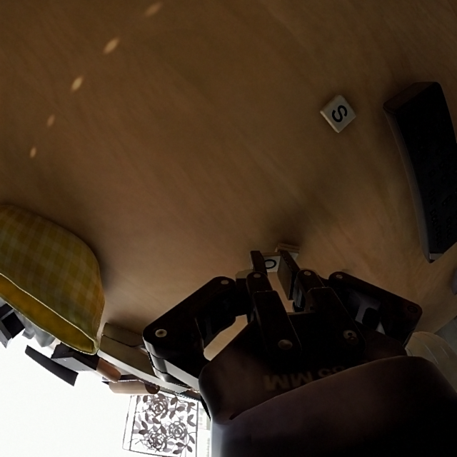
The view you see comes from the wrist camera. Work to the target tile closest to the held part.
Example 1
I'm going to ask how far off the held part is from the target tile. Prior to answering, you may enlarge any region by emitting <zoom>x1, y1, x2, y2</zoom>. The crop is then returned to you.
<zoom>220, 200, 320, 300</zoom>
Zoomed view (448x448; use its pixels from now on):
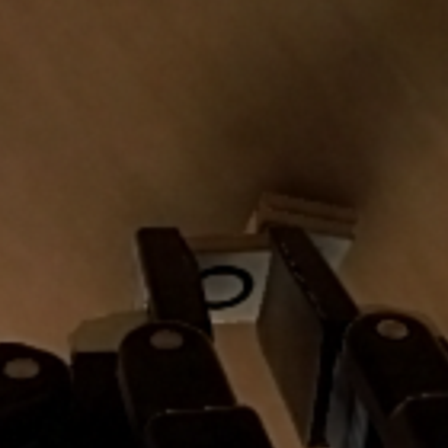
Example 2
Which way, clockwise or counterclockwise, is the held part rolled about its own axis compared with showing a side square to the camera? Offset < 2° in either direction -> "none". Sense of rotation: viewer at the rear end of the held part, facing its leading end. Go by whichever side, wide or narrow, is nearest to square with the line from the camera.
clockwise
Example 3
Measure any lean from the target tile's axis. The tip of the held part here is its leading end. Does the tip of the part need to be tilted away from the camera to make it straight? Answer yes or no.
yes
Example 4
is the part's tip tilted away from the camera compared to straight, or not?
no
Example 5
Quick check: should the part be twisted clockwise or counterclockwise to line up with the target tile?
clockwise
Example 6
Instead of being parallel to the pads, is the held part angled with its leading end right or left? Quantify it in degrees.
Can't tell exactly from this view: probably between 11° left and 21° right. I'd look again from closer, or from another side.
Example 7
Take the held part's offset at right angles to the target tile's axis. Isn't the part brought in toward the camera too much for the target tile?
Yes
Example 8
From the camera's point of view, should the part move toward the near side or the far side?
Toward the far side.
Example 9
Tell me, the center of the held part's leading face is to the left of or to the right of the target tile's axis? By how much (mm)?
13 mm left
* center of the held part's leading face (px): (216, 270)
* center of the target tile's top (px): (291, 269)
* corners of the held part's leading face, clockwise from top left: (166, 232), (279, 230), (260, 305), (156, 308)
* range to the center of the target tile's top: 18.1 cm
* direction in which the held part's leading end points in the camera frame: [-0.02, -0.63, 0.78]
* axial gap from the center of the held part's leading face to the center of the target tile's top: 3 mm
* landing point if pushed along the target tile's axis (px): (213, 260)
